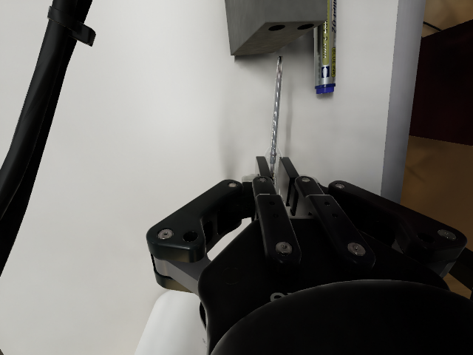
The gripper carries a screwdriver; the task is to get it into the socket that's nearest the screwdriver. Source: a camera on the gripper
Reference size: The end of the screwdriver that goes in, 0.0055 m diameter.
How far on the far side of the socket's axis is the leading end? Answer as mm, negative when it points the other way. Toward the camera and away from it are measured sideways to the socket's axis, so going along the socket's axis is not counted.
+2.2
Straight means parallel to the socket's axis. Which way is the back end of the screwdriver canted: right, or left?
It's canted left.
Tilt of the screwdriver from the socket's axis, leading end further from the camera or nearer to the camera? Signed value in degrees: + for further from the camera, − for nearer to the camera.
+4
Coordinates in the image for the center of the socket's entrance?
(276, 27)
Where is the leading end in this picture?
(280, 56)
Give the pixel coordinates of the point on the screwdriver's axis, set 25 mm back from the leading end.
(277, 95)
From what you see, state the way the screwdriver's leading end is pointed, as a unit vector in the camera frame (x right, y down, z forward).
[0.03, -0.96, -0.27]
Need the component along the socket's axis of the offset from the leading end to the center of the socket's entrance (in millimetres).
16.2
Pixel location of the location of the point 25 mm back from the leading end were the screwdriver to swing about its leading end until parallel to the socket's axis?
(282, 95)
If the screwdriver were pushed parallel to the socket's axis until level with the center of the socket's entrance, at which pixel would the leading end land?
(279, 28)
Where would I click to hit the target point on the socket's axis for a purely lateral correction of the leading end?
(278, 56)
